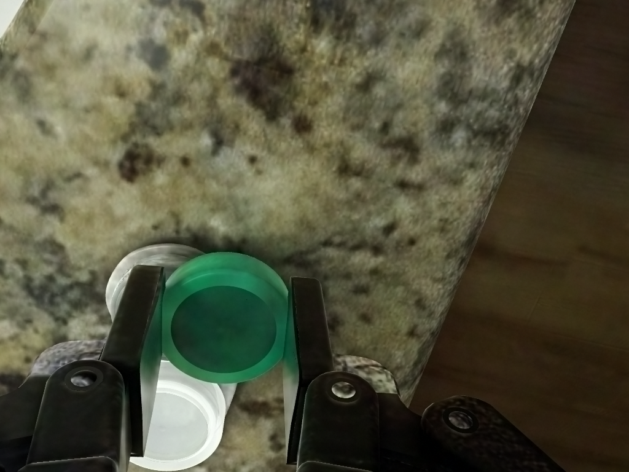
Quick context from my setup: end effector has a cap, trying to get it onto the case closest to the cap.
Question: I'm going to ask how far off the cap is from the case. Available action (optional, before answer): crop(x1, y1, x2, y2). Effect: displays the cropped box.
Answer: crop(50, 112, 410, 472)
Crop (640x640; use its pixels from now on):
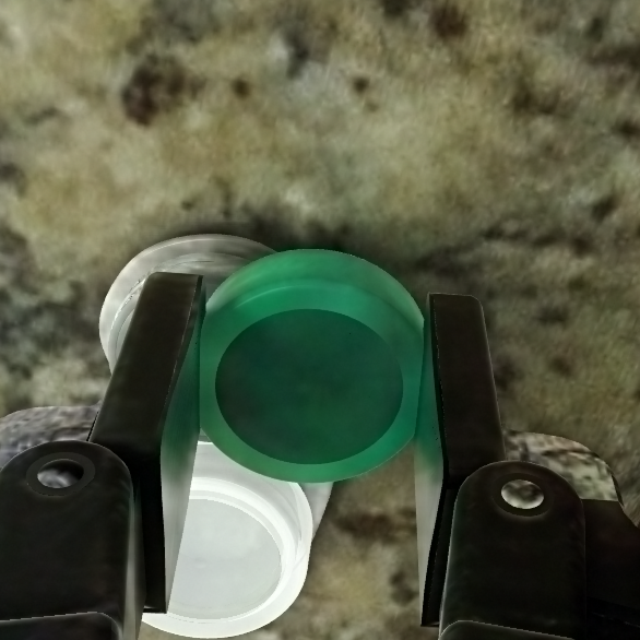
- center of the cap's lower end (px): (313, 350)
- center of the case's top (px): (207, 363)
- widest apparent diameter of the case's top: 203 px
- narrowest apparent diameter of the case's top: 165 px
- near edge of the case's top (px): (227, 278)
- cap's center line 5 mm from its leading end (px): (311, 371)
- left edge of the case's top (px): (107, 339)
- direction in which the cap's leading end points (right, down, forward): [-0.07, -0.44, 0.89]
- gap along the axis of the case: 1.7 mm
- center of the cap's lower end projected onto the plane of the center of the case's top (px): (314, 343)
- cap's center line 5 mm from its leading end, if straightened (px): (309, 371)
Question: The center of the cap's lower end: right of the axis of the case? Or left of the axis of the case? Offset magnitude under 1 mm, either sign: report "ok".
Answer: right
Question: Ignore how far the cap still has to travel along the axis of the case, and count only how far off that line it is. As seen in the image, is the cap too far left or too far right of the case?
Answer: Too far right
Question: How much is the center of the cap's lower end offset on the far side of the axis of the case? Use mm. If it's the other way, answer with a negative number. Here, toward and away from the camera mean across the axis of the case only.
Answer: -7.0
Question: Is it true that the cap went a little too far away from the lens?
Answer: No
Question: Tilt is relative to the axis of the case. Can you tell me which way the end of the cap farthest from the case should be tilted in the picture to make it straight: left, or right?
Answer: Left
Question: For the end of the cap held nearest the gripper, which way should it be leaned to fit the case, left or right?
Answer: left
